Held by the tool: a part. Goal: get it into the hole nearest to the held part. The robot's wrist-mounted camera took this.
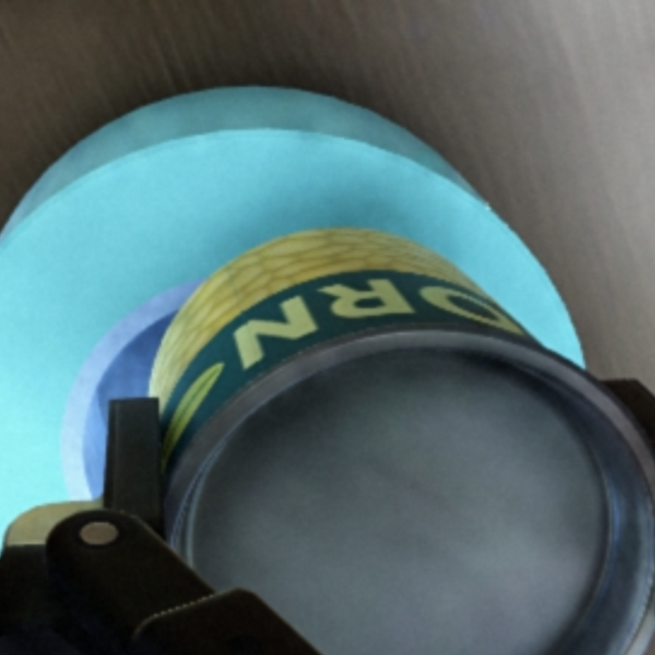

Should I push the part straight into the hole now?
No. Tilt the part's tail end 4 degrees to the left and 2 degrees away from the viewer, pivoting on its leading end. Move the part 16 mm to the left and 18 mm away from the viewer. Then slide it straight in.
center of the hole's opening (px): [252, 454]
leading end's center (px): [330, 404]
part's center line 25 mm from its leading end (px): [360, 467]
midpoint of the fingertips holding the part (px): [360, 431]
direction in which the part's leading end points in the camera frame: [0.01, -0.30, 0.95]
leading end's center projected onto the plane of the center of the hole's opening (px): [319, 360]
